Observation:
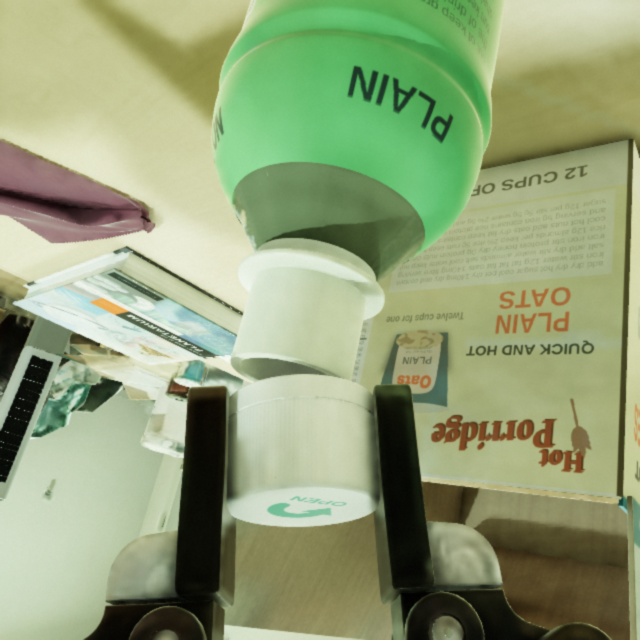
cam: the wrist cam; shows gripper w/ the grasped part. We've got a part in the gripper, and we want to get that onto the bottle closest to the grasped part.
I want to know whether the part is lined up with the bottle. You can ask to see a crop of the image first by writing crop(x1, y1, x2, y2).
crop(160, 320, 470, 630)
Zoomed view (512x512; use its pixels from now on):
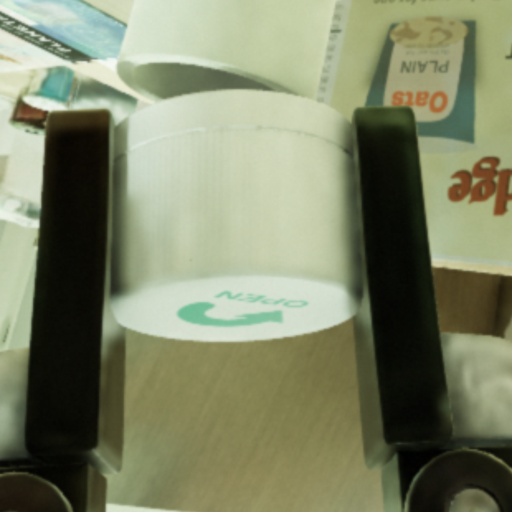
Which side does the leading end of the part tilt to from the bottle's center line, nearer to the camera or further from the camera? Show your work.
If it were straight, the part would be seen about 76° from end-on
It's seen about 66° from end-on
Its tail end leans 76 - 66 = 10° nearer to the camera, so its leading end points further from the camera
Answer: further
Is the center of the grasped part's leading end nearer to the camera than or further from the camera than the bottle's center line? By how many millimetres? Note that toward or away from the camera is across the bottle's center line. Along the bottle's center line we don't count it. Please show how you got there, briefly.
Leading end at (233, 144), bottle at (213, 95)
Gap along the axis ≈ 5.0 mm
Pushed straight on, it lands at (242, 105)
Its miss has a component of 3.8 px further from the camera
Scale that way ≈ 2.19 px/mm
Offset = 3.8 / 2.19 = 1.7 mm
Answer: 1.7 mm further
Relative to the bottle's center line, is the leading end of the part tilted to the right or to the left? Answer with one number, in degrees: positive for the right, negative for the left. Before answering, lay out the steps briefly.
Leading end at (233, 144)
20 mm back along its center line: (236, 306)
If it were straight, that would be at (195, 307)
The difference has a component of 38.6 px to the right
At about 8.64 px/mm, that's 38.6 / 8.64 = 4.5 mm
Its tail end leans asin(4.5 / 20) = 13° that way, so its leading end points to the left
Answer: -13
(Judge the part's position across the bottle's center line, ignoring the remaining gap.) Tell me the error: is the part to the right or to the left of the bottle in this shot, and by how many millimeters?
To the right, 3.8 millimeters
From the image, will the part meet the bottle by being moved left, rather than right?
Yes
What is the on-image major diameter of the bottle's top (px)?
201
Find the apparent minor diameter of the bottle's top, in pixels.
56
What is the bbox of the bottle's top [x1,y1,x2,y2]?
[116, 56, 313, 128]
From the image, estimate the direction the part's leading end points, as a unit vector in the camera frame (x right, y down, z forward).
[-0.03, -0.85, 0.52]
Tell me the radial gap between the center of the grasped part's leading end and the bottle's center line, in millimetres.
4.2
